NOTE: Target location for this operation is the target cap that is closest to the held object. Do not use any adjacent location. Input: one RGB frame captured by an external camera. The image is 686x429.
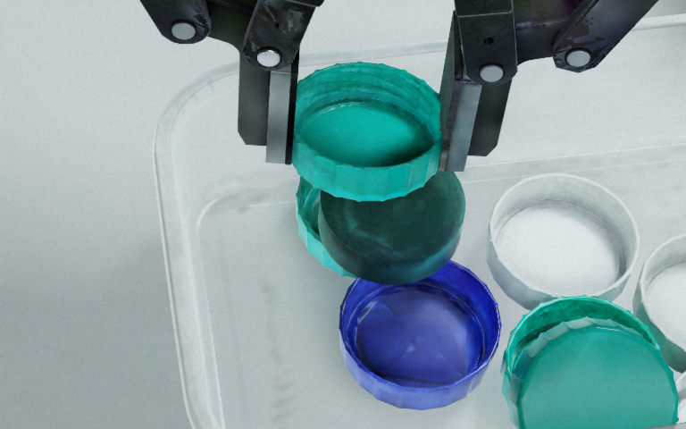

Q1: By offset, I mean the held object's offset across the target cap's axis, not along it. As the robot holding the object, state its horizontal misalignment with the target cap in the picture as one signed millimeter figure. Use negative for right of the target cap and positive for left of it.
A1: +9 mm

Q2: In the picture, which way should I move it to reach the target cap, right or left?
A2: right

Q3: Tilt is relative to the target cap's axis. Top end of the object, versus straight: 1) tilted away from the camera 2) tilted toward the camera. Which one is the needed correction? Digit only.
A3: 2

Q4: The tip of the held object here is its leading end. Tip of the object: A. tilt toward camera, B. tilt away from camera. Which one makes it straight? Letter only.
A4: B

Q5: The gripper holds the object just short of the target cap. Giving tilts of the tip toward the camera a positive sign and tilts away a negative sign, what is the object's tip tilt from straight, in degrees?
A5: +11°

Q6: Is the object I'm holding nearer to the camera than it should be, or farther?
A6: It's farther than it should be.

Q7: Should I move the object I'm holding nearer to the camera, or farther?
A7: I should move it nearer.
